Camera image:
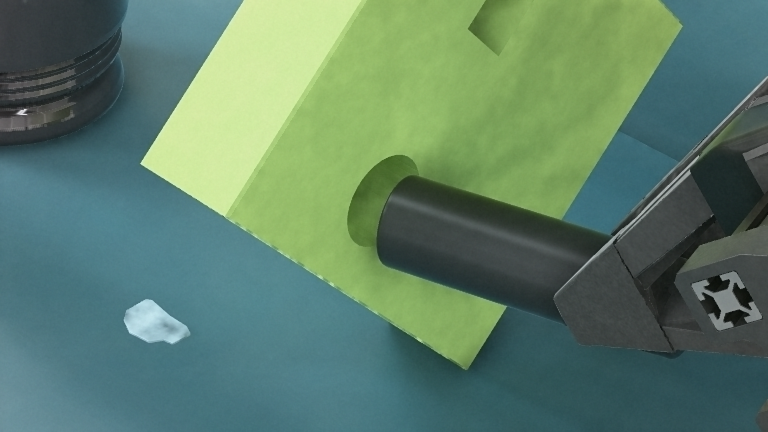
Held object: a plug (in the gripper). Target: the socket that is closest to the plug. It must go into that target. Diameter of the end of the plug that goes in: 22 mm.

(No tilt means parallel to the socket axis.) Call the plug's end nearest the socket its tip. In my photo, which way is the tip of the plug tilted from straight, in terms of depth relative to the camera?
Toward the camera
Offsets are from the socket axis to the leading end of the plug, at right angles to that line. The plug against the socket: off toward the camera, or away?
away
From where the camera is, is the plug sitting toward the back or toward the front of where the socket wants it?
back
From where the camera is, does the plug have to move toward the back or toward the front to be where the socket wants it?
front
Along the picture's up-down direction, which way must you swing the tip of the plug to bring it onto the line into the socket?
Upward
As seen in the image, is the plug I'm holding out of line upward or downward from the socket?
downward
